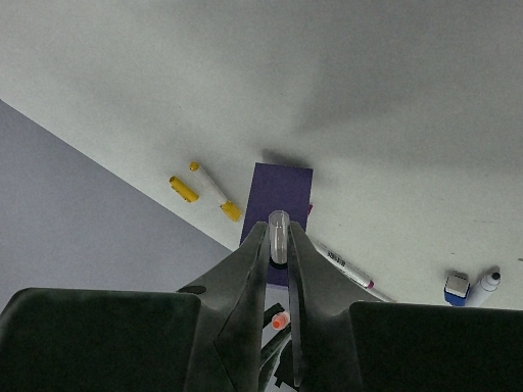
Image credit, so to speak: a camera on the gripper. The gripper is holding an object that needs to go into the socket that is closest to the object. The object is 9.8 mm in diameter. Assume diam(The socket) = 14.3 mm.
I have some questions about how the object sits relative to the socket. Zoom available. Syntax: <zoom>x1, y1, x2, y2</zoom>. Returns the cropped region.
<zoom>220, 200, 330, 310</zoom>
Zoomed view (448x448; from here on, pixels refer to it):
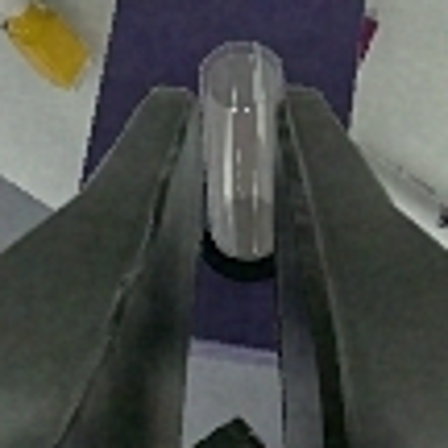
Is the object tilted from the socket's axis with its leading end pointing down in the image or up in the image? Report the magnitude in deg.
16 deg down
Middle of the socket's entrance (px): (248, 227)
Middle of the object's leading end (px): (247, 225)
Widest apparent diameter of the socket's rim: 110 px
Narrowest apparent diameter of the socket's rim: 108 px
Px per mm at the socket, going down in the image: 7.6
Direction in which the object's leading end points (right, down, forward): [0.07, 0.62, 0.78]
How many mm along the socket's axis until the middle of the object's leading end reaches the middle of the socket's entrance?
Unclear when looking along the axis: probably 0 to 12 mm. A side view would help.
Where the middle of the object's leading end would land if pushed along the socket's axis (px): (248, 227)
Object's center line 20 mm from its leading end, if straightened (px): (244, 188)
